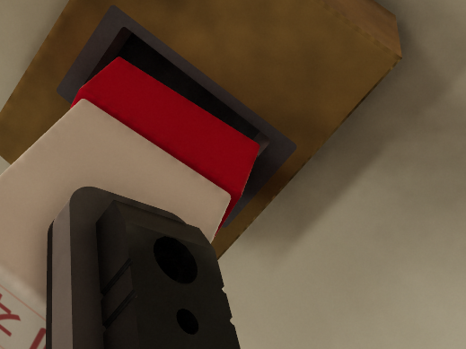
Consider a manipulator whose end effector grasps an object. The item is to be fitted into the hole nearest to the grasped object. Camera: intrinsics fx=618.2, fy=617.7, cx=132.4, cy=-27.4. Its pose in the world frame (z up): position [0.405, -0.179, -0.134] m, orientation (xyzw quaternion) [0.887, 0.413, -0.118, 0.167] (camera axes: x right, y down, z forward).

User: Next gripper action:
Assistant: Turn the object 7° clockwise, as seen from its back end. Move the object 0.20 cm left. Then slide it straight in.
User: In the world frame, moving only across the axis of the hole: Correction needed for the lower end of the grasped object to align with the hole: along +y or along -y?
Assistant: -y
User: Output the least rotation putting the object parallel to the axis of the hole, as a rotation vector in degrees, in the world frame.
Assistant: [-1, 1, 0]
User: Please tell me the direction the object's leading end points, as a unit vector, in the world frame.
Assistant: [0.01, 0.01, -1.00]
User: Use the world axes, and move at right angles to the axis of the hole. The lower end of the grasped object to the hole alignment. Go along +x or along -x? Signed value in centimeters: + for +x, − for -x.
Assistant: -0.17
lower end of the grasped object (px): (170, 129)
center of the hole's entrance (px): (168, 116)
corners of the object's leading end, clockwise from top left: (118, 54), (261, 144), (223, 204), (88, 115)
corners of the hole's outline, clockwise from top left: (123, 25), (272, 140), (213, 207), (75, 95)
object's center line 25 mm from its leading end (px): (130, 185)
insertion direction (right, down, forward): [0.35, -0.20, 0.92]
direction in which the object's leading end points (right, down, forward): [0.36, -0.20, 0.91]
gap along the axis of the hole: 0.48 cm
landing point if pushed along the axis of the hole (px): (176, 120)
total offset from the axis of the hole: 0.20 cm
